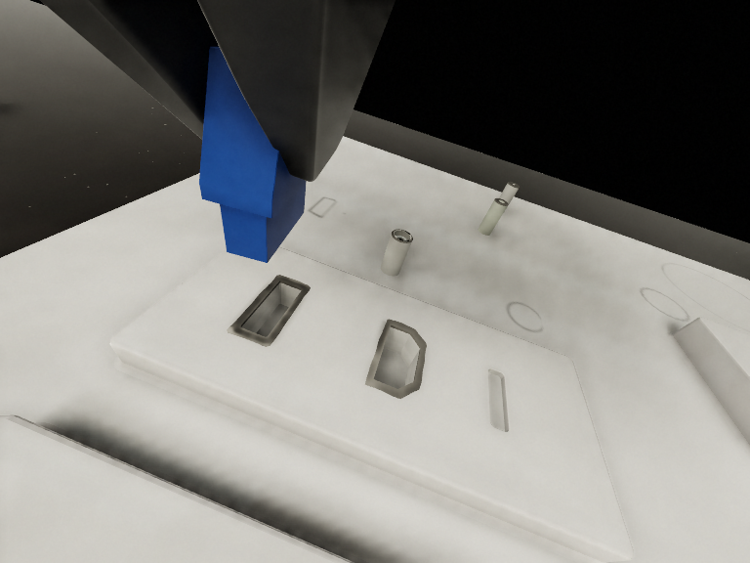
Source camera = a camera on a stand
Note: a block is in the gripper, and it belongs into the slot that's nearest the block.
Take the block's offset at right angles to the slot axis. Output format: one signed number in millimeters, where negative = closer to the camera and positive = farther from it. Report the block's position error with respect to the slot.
-6.7
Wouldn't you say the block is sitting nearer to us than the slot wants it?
Yes
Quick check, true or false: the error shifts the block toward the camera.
True
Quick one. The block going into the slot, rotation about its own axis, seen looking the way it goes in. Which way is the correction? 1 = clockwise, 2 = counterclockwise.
1
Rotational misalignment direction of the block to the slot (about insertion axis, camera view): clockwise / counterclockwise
counterclockwise
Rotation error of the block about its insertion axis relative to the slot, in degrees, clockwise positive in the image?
-8
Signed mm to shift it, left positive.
-0.6 mm
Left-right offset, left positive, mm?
0.6 mm
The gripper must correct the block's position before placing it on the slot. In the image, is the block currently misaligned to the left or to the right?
To the left
